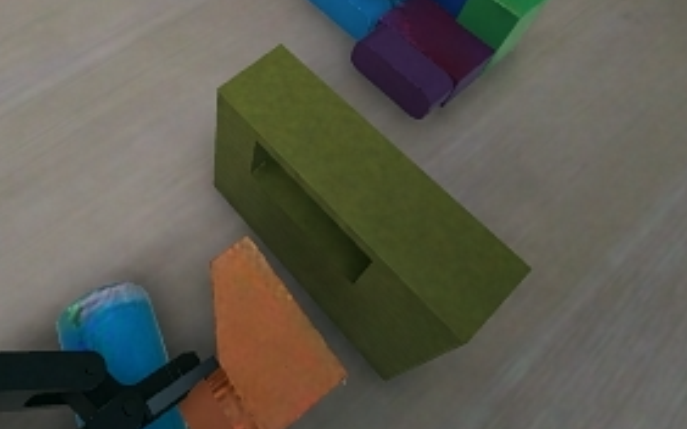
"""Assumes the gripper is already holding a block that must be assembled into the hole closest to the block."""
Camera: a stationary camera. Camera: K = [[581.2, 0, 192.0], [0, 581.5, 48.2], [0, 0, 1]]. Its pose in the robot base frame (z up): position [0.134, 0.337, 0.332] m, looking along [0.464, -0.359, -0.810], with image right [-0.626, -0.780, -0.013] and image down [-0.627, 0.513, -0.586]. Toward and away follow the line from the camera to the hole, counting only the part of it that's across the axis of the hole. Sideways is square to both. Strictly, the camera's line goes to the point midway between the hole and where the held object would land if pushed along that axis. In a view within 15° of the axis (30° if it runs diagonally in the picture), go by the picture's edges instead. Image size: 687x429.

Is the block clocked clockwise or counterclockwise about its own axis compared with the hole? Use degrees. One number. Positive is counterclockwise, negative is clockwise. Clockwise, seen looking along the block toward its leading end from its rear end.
-5.6
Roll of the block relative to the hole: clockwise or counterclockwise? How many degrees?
clockwise, 5.6°
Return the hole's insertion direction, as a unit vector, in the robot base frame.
[0.00, -1.00, 0.00]
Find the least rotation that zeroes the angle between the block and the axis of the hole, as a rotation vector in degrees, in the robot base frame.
[7, 0, 4]
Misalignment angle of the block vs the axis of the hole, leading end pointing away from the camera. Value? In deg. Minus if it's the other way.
-7.3
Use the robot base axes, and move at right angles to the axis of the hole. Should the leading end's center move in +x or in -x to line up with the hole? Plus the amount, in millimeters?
+x, 21.7 mm
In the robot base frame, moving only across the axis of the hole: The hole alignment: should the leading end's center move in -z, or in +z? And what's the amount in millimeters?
Unclear from this view: somewhere between 4.0 mm +z and 16.0 mm +z. A closer look or another angle would help.
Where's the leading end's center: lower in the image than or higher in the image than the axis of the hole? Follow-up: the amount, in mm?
lower, 23.0 mm
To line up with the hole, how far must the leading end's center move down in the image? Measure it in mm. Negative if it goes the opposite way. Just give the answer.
-23.0
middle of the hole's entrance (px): [304, 212]
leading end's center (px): [291, 303]
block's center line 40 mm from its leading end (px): [212, 367]
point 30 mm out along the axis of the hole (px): [251, 257]
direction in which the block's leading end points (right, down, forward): [0.82, -0.53, 0.22]
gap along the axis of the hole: 26.6 mm
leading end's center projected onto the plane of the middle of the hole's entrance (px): [336, 261]
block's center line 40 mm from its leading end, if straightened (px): [216, 372]
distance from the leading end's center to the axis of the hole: 24.9 mm
